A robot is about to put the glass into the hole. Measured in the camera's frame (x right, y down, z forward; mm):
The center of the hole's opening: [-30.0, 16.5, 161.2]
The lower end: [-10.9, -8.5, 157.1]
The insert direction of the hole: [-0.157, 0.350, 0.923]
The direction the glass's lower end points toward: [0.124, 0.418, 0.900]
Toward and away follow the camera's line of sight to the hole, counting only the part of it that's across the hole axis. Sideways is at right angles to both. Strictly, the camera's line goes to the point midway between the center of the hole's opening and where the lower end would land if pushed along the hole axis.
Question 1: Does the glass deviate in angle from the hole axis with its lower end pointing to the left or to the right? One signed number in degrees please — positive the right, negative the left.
16
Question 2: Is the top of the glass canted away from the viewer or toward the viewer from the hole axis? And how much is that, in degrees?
Away, 3°
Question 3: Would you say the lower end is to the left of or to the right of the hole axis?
Right
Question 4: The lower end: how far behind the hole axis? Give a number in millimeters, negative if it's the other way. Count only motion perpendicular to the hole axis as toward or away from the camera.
22.9
